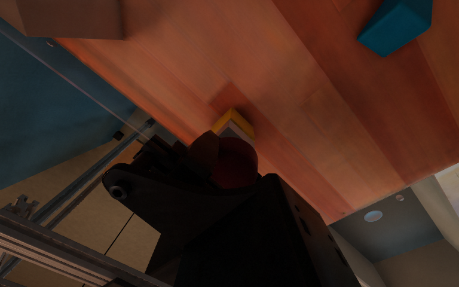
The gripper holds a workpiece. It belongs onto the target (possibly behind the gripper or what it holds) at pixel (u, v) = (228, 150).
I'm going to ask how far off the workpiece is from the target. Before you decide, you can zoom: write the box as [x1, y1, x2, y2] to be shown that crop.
[160, 110, 280, 230]
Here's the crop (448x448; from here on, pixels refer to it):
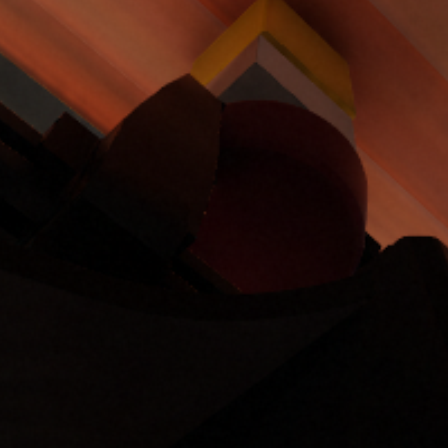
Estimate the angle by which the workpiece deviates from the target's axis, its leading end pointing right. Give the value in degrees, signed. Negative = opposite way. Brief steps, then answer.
Leading end at [263, 188]
10 mm back along its center line: [258, 219]
If it were straight, that would be at [260, 219]
The difference has a component of 2.5 px left
At about 5.44 px/mm, that's 2.5 / 5.44 = 0.5 mm
Its back end leans asin(0.5 / 10) = 3° that way, so its leading end points right
Answer: +3
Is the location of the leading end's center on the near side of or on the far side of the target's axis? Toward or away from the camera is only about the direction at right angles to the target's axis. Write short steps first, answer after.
Leading end at [263, 188], target at [257, 151]
Gap along the axis ≈ 8.3 mm
Pushed straight on, it lands at [264, 165]
Its miss has a component of 13.0 px to the far side
Scale that way ≈ 4.08 px/mm
Offset = 13.0 / 4.08 = 3.2 mm
Answer: far side
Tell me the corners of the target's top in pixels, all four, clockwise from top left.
[158, 151], [255, 59], [359, 152], [259, 231]
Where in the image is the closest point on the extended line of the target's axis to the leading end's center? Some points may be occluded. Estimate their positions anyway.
[255, 174]
